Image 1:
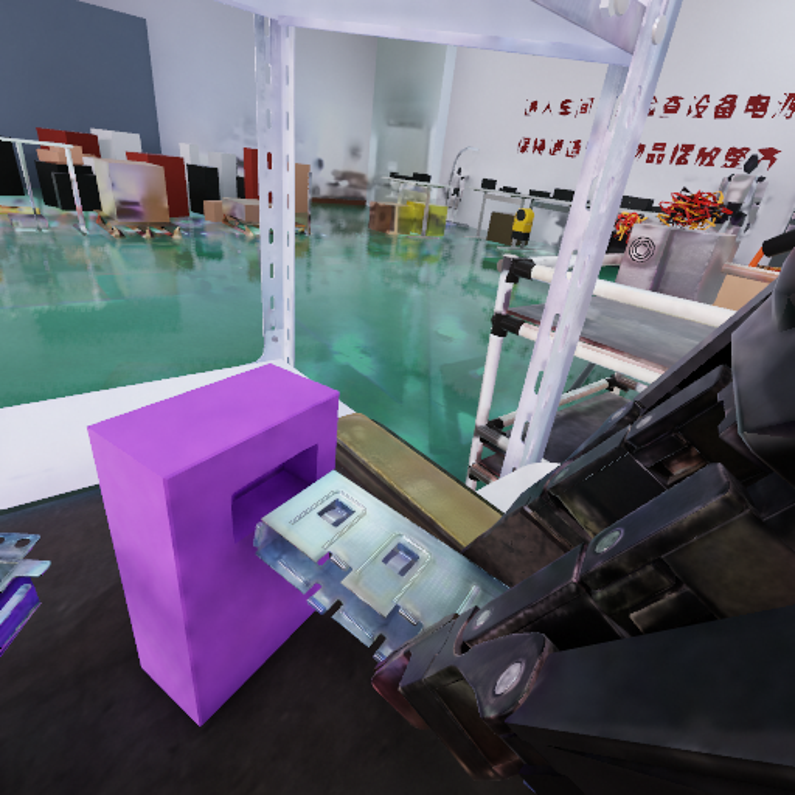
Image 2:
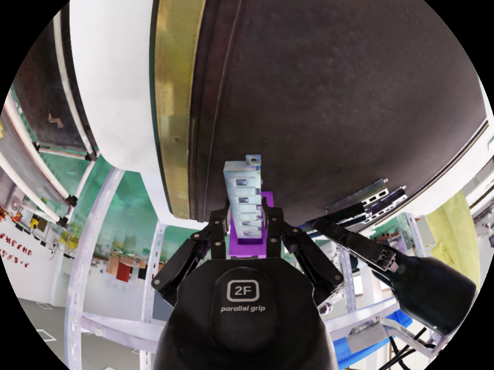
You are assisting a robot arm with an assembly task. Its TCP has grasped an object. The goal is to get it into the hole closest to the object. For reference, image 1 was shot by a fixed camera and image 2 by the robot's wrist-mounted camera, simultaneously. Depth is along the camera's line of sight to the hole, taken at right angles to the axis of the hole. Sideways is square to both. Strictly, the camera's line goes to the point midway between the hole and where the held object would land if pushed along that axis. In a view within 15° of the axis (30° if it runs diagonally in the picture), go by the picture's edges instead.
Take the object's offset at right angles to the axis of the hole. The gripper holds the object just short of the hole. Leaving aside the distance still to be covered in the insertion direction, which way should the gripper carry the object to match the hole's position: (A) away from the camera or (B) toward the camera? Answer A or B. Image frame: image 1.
B

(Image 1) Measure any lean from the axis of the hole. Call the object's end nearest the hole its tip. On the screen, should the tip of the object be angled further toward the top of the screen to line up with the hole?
No

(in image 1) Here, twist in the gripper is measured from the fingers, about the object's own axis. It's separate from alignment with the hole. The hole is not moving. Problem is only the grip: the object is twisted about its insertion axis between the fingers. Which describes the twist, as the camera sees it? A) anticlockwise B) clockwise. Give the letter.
B

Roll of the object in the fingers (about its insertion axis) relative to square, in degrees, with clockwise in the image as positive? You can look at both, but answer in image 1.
3°

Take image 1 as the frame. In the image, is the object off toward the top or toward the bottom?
Bottom

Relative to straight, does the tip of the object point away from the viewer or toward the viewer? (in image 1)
toward

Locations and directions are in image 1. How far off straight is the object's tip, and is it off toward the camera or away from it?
8°, toward the camera

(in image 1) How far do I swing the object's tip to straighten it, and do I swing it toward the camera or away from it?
8°, away from the camera
